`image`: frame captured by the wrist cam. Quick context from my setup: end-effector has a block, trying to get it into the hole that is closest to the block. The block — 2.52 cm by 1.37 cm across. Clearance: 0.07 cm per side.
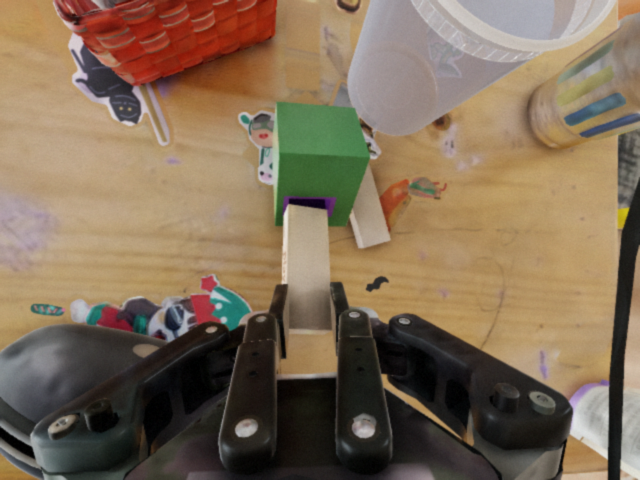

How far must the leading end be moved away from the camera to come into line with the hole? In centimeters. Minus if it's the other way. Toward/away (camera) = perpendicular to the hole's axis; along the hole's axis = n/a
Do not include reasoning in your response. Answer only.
0.03

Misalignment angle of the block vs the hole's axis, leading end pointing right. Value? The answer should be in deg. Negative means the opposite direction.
5

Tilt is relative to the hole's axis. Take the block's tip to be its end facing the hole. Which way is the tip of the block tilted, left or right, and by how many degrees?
Right, 5 degrees

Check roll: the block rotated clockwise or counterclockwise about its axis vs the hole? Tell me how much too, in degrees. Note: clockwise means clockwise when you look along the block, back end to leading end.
8° clockwise

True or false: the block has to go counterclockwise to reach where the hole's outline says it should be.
True.

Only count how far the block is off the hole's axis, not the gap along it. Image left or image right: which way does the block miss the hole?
Image left

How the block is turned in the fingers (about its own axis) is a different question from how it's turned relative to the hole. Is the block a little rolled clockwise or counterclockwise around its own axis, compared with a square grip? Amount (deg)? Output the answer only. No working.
17° clockwise

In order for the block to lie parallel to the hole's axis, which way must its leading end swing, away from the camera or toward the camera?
Away

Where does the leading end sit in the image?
x=305, y=212

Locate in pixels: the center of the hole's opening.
x=308, y=207

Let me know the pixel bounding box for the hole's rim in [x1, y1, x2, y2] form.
[287, 198, 331, 214]

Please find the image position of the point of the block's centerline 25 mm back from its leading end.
x=305, y=247

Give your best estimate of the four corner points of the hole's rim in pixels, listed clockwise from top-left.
x=289, y=198, x=331, y=199, x=327, y=214, x=287, y=214

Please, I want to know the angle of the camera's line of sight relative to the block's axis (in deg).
58

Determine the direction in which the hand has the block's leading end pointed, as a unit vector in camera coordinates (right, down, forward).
[-0.03, -0.90, 0.44]

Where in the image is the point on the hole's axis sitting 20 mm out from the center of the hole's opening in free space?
x=311, y=231

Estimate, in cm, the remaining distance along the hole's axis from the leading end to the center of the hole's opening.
0.43 cm

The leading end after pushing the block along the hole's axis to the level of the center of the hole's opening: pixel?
x=304, y=207
